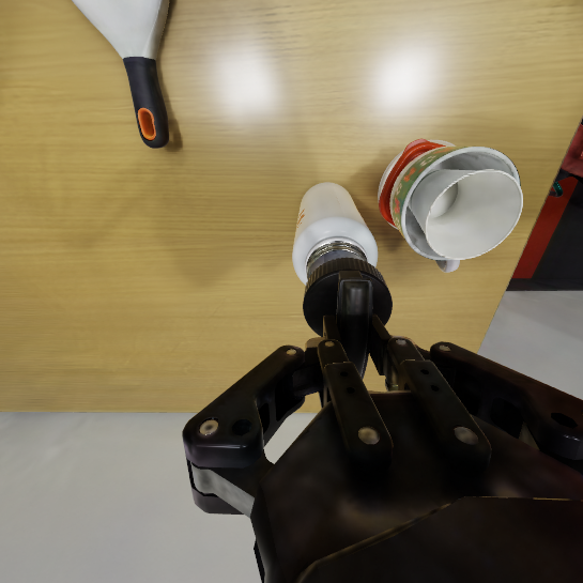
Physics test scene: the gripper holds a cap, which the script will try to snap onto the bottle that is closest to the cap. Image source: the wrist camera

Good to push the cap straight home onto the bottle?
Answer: Not yet. Tilt the cap's back end 3 degrees farther from the camera, pivoting on its leading end. Move the cap 3 mm left. Then slide it straight on.
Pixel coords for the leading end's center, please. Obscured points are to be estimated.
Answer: [344, 294]
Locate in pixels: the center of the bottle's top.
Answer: [338, 277]
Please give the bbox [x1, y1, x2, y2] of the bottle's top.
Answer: [307, 248, 369, 302]
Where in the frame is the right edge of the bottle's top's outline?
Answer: [370, 271]
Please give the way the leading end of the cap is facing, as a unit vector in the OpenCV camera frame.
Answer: [0.05, -0.47, 0.88]
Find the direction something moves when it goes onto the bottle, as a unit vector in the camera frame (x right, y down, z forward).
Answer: [0.02, -0.50, 0.86]
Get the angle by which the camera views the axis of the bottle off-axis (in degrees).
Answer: 31 degrees
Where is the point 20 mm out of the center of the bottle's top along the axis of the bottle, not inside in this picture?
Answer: [340, 288]
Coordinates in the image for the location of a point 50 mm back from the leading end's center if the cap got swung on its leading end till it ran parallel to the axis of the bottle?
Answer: [352, 336]
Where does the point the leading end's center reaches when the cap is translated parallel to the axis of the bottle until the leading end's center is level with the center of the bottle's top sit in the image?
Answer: [341, 276]
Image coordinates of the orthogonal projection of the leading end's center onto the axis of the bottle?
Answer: [341, 294]
